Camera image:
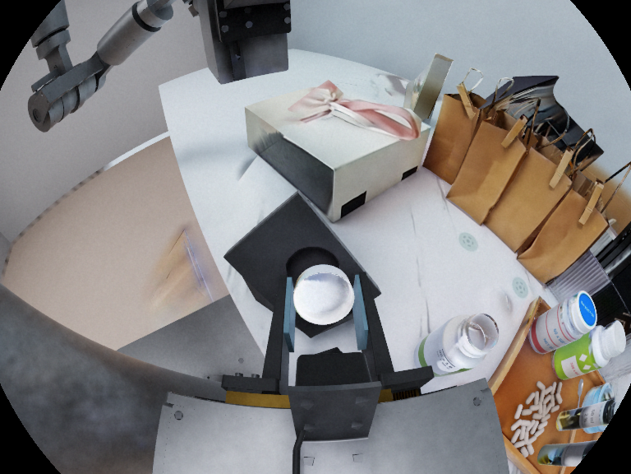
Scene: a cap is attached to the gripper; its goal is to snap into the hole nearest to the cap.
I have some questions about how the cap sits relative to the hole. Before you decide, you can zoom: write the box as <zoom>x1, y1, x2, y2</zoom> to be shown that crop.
<zoom>250, 210, 380, 340</zoom>
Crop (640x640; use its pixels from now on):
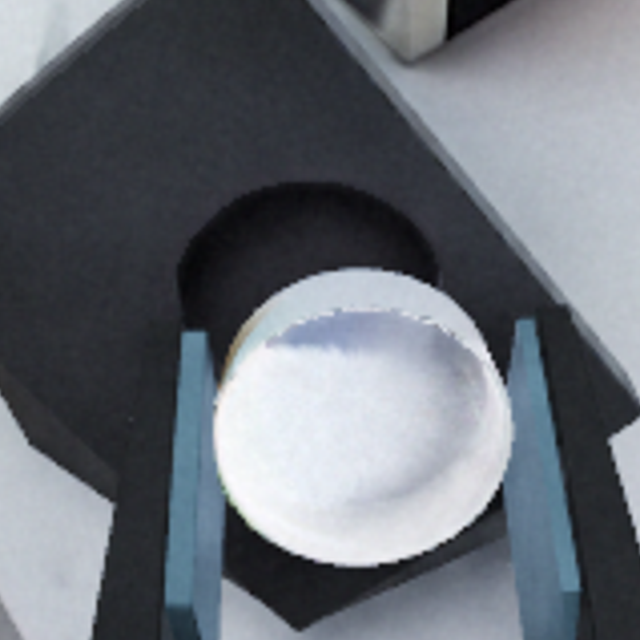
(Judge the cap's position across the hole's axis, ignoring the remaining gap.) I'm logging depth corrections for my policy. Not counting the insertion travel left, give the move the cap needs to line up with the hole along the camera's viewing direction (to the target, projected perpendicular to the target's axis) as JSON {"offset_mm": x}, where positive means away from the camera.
{"offset_mm": -6.2}
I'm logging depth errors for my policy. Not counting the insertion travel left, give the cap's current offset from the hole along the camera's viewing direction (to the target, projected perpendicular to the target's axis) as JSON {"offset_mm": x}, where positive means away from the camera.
{"offset_mm": 6.2}
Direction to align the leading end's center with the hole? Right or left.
Left
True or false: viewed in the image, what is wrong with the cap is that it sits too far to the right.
True
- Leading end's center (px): (357,393)
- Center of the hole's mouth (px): (308,307)
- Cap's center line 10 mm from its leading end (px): (360,429)
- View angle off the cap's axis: 29°
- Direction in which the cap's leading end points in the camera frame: [-0.01, -0.27, 0.96]
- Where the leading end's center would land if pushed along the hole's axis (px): (352,340)
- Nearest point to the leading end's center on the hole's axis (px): (309,358)
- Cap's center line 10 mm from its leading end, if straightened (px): (361,434)
